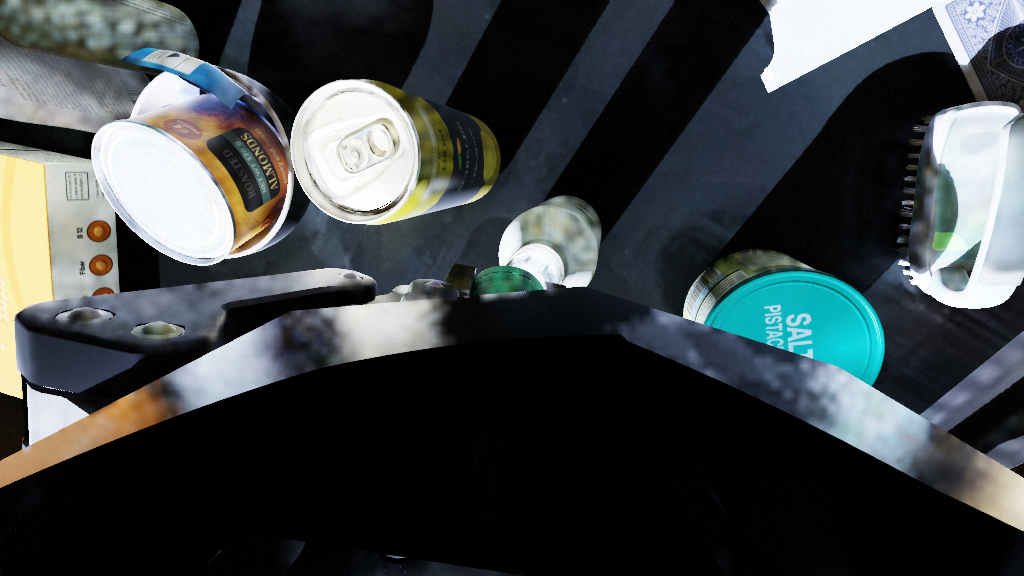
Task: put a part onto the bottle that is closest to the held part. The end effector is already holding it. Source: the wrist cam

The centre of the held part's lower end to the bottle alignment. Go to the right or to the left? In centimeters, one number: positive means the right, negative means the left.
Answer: +0.3
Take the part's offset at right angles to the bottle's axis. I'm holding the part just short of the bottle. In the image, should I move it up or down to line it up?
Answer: down
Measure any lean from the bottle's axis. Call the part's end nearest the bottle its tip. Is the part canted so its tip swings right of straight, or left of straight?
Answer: Left
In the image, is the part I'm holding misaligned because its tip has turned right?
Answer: No
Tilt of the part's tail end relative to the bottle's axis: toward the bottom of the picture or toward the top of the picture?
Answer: down
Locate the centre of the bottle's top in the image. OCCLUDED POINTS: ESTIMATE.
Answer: (522, 289)
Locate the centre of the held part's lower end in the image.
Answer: (506, 295)
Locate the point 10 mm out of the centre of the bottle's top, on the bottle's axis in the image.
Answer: (517, 296)
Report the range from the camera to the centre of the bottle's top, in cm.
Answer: 16.7 cm
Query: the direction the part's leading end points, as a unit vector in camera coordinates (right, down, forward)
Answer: [0.08, -0.63, 0.77]
